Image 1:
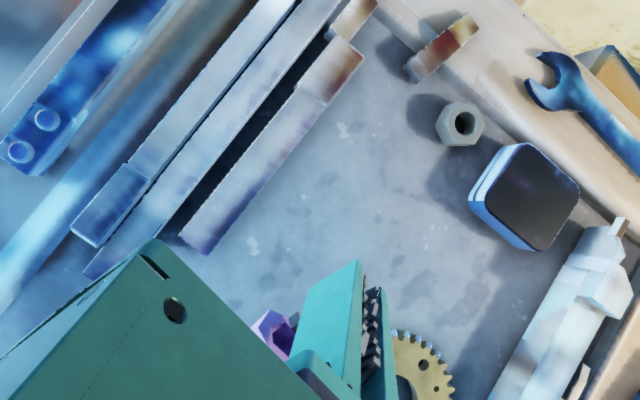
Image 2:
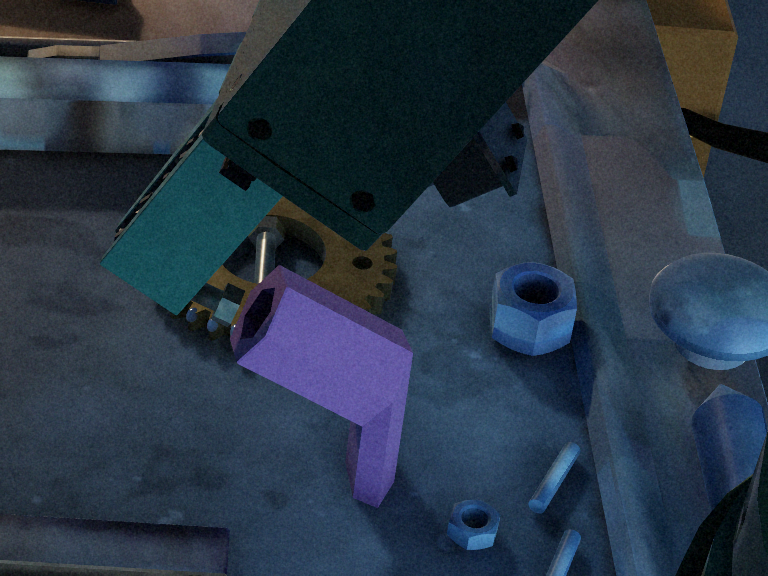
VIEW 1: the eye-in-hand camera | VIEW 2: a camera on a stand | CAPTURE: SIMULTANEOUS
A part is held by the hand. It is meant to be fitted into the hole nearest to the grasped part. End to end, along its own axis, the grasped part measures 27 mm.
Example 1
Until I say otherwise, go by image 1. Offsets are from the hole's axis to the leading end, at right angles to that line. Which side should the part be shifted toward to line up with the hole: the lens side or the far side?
the lens side
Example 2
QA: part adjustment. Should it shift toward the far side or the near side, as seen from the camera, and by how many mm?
Near side, 2.8 mm
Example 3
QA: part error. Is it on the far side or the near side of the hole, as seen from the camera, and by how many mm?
Far side, 2.8 mm
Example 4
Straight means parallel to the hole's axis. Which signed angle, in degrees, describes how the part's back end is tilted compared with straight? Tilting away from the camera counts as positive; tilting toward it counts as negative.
+14°
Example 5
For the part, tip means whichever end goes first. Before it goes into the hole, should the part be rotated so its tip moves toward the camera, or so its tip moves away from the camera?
It should be rotated so its tip moves away from the camera.
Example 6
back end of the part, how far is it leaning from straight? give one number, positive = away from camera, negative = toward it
+14°
